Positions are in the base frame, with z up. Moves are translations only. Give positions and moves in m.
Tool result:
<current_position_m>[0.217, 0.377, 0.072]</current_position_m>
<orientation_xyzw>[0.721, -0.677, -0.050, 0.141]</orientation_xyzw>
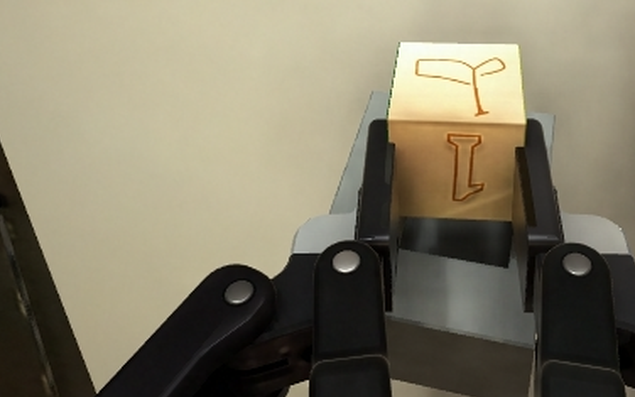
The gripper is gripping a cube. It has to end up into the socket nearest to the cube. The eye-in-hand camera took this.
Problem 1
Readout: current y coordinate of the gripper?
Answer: 0.377
